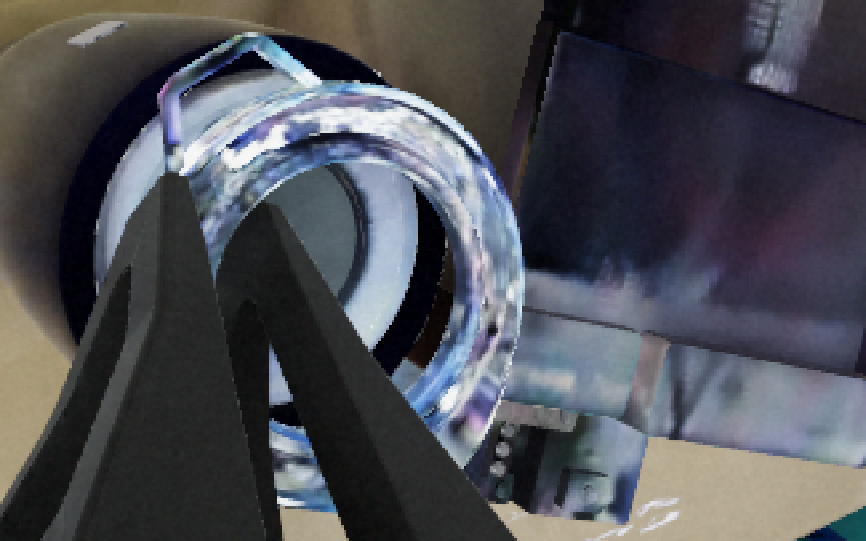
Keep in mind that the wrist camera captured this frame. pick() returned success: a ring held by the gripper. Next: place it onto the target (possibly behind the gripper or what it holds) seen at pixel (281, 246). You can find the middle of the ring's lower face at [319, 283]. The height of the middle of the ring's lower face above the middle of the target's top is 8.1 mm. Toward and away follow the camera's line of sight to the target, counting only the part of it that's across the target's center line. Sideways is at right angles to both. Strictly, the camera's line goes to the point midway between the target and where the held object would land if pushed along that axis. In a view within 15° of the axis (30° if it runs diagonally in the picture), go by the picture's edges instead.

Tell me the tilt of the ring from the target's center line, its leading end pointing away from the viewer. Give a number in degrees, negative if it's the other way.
0.4
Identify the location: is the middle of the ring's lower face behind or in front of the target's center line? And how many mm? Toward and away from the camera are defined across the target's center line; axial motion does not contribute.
5.2 mm behind
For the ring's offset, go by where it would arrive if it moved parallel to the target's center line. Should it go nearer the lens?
Yes
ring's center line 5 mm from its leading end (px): [333, 291]
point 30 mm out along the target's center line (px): [368, 290]
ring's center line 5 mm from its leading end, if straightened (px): [333, 291]
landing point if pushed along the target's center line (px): [298, 272]
